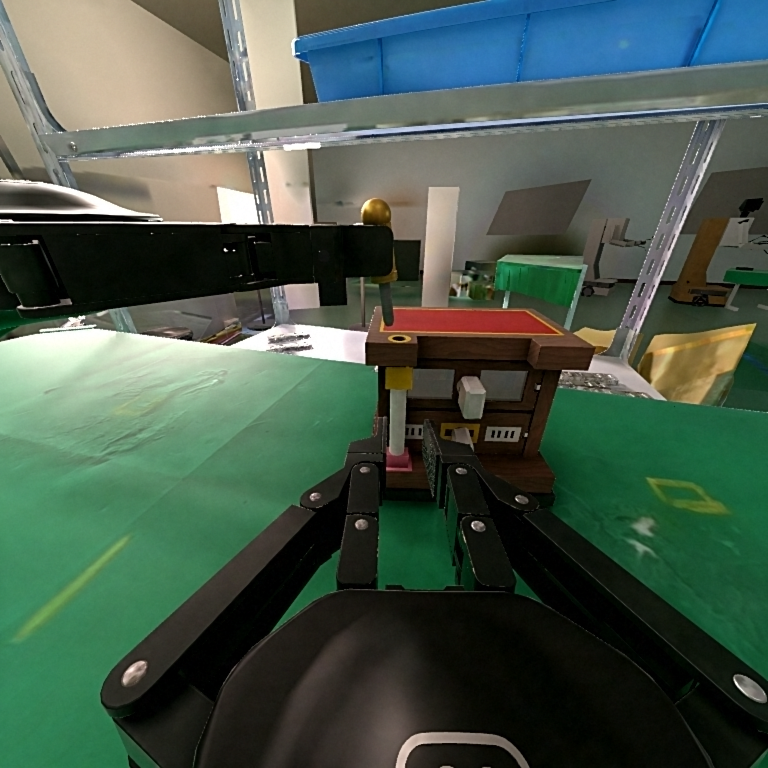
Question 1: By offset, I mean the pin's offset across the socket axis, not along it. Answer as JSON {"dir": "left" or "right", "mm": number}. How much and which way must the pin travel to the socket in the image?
{"dir": "right", "mm": 5.8}

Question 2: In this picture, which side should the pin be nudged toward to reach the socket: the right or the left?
It should be nudged toward the right.

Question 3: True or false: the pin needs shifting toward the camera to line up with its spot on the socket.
False

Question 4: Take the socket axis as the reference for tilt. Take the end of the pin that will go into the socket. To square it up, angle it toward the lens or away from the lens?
Toward the lens

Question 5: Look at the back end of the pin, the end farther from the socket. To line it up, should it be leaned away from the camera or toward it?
Away

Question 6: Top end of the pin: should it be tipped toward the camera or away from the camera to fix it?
away

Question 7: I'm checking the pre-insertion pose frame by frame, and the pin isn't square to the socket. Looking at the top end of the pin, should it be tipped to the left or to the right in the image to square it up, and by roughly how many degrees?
To the right, about 7.3°

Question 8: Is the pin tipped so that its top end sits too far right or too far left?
left
